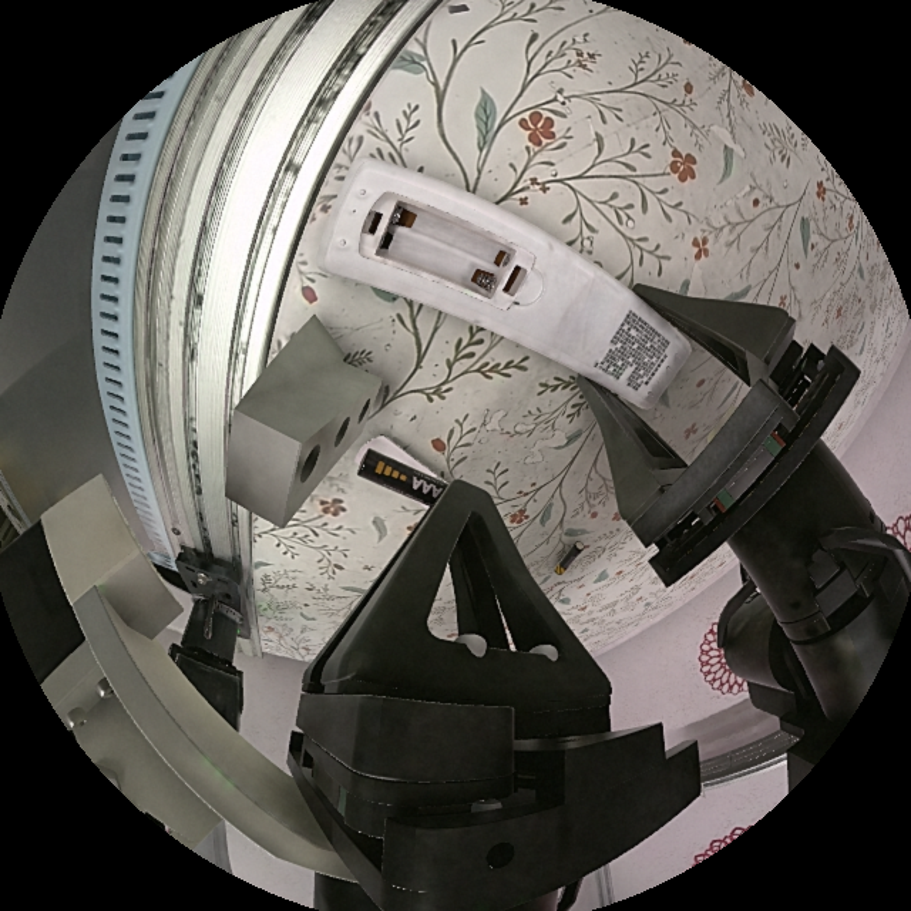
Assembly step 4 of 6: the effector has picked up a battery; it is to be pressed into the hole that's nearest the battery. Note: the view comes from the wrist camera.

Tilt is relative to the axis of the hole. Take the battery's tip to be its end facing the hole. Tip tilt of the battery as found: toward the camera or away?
As found, the tip is tilted 11° toward the camera.
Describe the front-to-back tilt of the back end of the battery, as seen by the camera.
Leaning away from the camera
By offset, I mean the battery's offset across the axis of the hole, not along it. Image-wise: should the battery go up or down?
Up
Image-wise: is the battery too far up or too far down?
Too far down
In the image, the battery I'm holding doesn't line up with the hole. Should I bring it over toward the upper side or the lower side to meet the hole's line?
upper
